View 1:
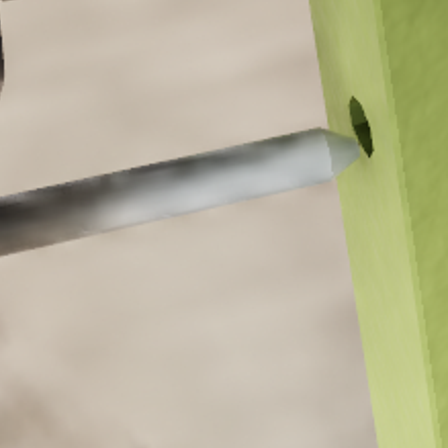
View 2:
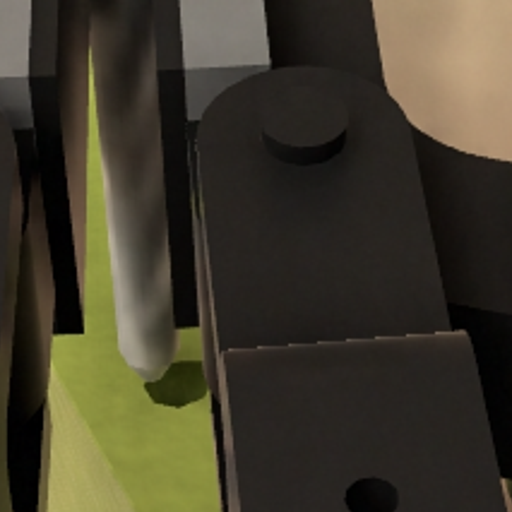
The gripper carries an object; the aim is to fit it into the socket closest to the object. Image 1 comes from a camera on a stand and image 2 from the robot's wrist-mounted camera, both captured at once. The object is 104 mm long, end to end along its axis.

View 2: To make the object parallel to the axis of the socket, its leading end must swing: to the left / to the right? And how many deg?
4.9 degrees right
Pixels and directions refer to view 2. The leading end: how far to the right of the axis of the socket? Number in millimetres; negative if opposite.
-2.1
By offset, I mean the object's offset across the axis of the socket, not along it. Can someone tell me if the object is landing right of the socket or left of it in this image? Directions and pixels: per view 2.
It's landing left of it.
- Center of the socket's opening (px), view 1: (361, 127)
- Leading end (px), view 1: (356, 147)
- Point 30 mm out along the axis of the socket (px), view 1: (56, 216)
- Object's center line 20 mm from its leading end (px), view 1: (148, 193)
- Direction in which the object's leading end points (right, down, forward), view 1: [0.97, -0.21, 0.10]
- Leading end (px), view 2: (151, 373)
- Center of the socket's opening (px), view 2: (178, 382)
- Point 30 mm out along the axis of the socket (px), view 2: (127, 117)
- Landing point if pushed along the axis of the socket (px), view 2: (153, 384)
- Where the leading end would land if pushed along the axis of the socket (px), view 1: (369, 143)
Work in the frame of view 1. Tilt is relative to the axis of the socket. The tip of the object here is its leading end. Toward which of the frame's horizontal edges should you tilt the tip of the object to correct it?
Toward the top edge
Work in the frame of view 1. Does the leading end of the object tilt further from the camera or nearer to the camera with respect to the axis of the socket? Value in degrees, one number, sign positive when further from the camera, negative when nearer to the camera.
-3.1
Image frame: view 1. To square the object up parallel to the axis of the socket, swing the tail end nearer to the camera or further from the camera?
Nearer
